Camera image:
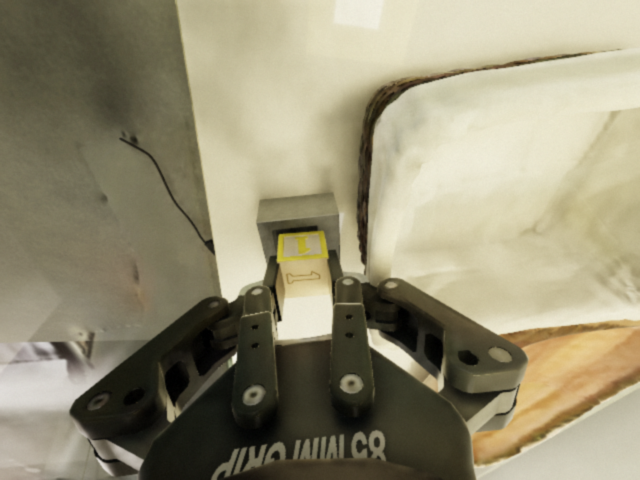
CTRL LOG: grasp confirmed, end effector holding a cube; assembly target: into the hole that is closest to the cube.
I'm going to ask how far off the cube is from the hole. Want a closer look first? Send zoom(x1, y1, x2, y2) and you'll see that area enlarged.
zoom(250, 190, 360, 300)
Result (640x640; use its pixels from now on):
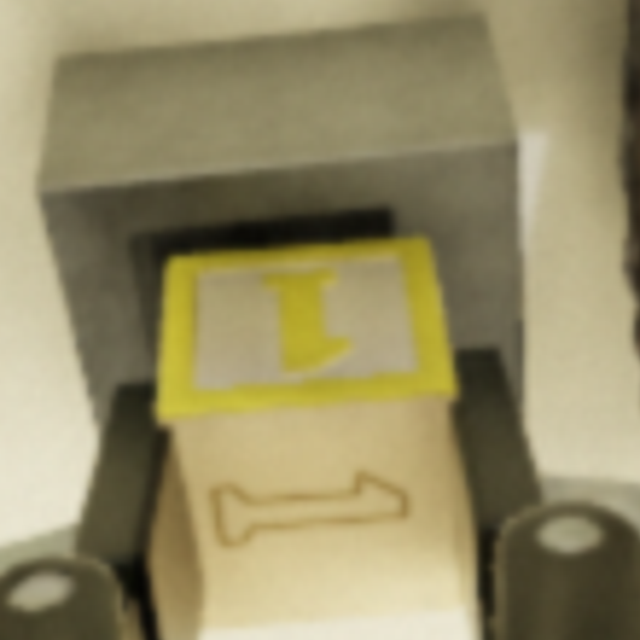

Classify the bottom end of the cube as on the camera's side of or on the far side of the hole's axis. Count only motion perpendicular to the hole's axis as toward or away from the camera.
Far side

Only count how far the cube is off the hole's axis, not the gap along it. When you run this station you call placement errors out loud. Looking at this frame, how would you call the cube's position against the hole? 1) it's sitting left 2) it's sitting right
2

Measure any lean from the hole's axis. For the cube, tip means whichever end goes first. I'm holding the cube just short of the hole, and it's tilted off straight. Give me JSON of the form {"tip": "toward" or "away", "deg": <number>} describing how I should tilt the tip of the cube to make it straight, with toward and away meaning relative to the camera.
{"tip": "toward", "deg": 4}

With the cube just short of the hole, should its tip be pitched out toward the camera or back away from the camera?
Out toward the camera

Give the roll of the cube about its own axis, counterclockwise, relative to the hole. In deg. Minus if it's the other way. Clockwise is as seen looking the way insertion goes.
-2

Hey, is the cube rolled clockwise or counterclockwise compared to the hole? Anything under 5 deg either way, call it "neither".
neither
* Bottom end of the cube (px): (307, 351)
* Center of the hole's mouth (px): (276, 326)
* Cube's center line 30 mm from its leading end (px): (314, 521)
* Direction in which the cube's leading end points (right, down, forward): [-0.08, -0.55, 0.83]
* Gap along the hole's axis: 2.9 mm
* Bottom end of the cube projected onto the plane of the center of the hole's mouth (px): (306, 336)
